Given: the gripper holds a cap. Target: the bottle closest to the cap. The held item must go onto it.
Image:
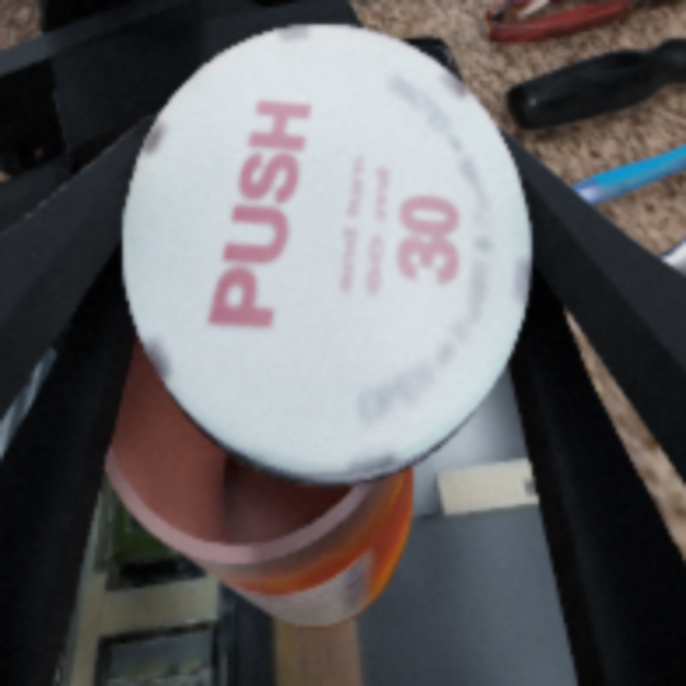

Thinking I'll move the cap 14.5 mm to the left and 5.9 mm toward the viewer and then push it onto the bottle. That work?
No. Swing the cap's rear end 13° away from the viewer, pivoting on its bottom. Then make that move, and slide it straight on.
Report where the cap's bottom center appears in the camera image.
(323, 225)
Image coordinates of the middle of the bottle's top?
(252, 323)
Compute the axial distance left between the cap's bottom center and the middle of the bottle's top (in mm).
8.6
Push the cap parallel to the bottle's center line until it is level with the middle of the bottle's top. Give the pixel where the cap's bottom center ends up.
(328, 250)
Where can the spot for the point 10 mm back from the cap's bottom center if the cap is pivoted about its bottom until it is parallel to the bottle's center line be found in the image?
(317, 191)
